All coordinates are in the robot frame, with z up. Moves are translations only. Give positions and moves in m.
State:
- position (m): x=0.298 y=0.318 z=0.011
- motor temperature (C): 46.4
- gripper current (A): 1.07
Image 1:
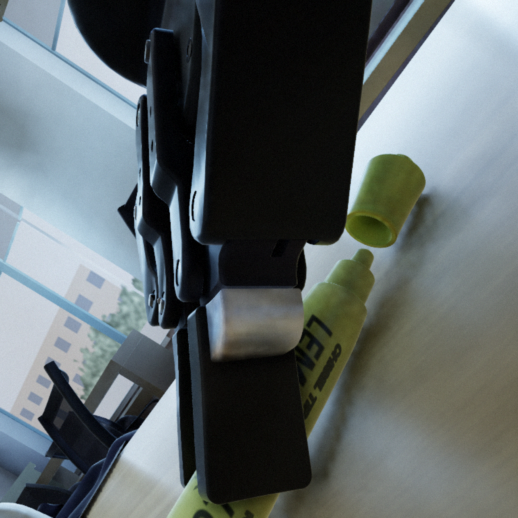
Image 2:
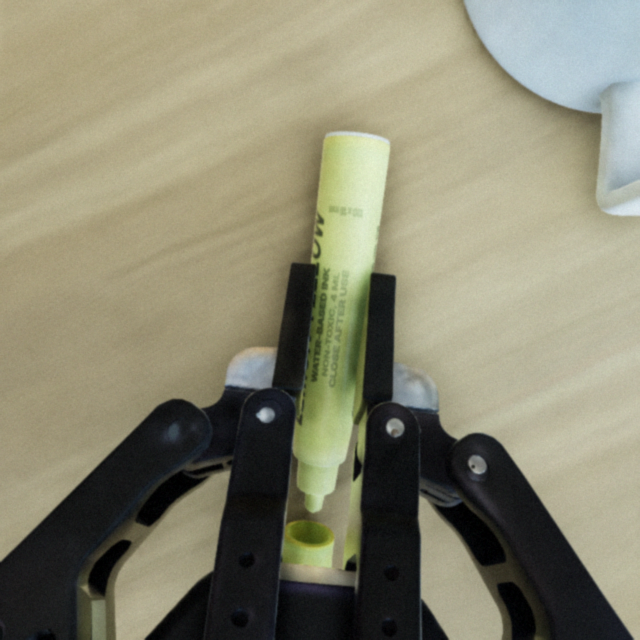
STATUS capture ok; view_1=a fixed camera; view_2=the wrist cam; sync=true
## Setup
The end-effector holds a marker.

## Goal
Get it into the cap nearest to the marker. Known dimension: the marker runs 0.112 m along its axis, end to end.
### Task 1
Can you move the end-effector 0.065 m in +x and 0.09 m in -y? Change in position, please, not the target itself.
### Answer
x=0.065 y=-0.090 z=0.000
